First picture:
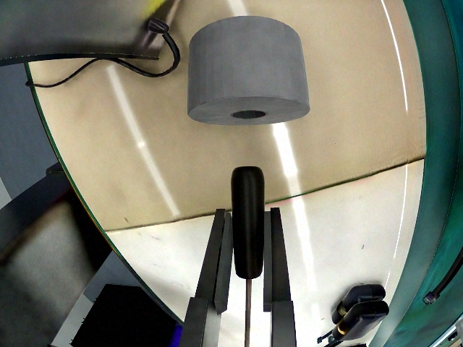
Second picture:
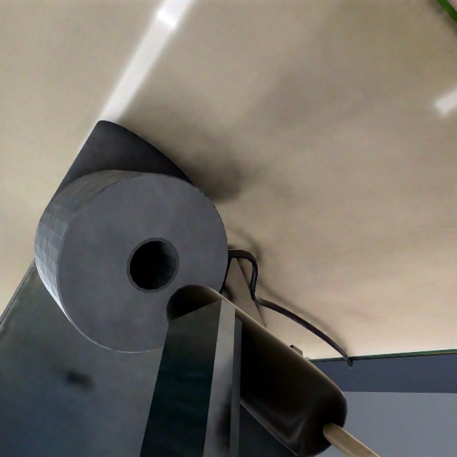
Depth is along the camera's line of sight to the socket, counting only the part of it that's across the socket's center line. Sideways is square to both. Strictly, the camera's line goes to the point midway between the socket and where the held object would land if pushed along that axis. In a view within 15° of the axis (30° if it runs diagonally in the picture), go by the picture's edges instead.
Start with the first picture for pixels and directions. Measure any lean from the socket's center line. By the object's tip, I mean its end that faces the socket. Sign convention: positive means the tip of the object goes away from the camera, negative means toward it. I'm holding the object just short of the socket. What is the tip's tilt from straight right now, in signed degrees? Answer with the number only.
4.7

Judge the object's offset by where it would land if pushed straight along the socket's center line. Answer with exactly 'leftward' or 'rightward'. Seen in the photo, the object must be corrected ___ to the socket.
rightward

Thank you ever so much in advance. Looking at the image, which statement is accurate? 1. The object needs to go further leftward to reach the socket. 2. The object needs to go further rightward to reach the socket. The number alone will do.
2

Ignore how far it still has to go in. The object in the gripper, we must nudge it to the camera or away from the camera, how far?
Away from the camera, 5.2 mm.

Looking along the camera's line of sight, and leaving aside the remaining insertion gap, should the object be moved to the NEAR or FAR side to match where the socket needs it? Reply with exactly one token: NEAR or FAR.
FAR
